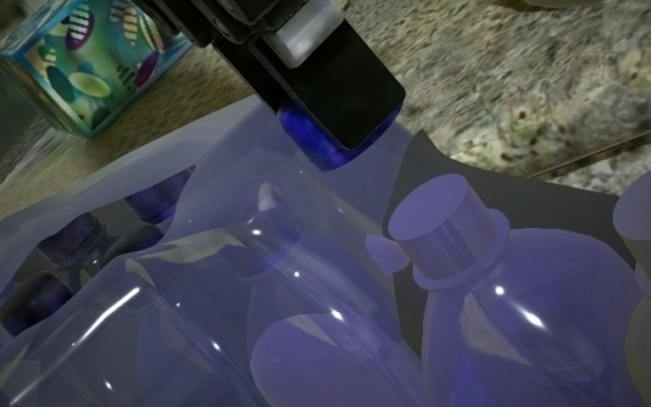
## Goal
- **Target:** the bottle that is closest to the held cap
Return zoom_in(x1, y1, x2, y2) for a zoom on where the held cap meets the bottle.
zoom_in(250, 50, 510, 310)
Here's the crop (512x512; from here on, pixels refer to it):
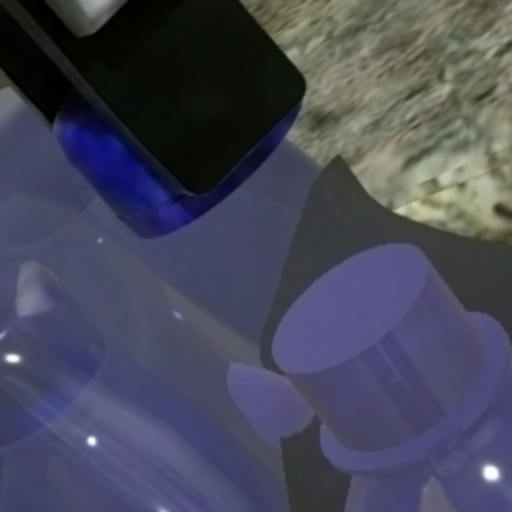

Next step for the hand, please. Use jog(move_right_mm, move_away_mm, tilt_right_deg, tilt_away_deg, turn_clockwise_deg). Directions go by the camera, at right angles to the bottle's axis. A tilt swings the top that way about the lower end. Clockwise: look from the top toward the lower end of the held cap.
jog(2.0, -4.4, 4, -4, 0)
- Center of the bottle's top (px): (348, 306)
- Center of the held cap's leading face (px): (216, 159)
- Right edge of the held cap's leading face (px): (300, 84)
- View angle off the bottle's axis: 63 deg
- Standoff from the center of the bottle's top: 28.1 mm
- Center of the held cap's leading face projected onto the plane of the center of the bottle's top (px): (328, 304)
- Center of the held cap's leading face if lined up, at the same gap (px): (235, 160)
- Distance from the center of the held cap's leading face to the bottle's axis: 4.9 mm
